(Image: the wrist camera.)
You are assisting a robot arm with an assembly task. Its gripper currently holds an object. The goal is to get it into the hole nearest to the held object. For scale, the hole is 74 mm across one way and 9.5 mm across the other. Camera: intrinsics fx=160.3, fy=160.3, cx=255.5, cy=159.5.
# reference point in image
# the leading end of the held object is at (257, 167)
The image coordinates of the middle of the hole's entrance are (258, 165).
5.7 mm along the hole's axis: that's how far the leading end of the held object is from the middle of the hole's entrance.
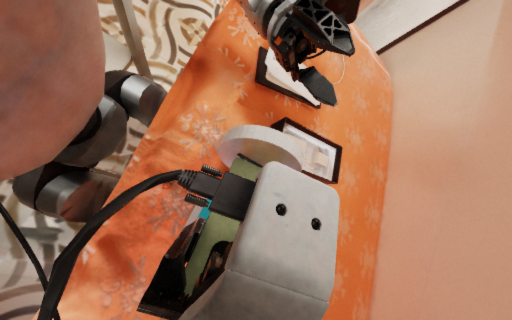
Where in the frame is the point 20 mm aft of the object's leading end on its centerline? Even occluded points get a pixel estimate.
(254, 178)
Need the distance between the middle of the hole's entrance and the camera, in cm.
24.4 cm
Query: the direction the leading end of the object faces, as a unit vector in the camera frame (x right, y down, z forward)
[0.24, -0.73, 0.65]
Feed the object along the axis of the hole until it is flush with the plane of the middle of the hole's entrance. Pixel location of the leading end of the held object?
(258, 164)
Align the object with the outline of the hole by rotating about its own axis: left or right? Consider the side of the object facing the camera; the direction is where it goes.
right
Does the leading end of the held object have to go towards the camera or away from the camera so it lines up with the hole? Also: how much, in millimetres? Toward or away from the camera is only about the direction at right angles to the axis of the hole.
Can't tell exactly from this view: somewhere between 3 mm towards and 11 mm away. A closer look or another angle would help.
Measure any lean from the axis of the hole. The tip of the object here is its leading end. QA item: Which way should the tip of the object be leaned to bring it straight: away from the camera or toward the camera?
The tip should be leaned 12° toward the camera.
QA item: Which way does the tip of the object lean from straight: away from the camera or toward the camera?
The tip leans 12° away from the camera.
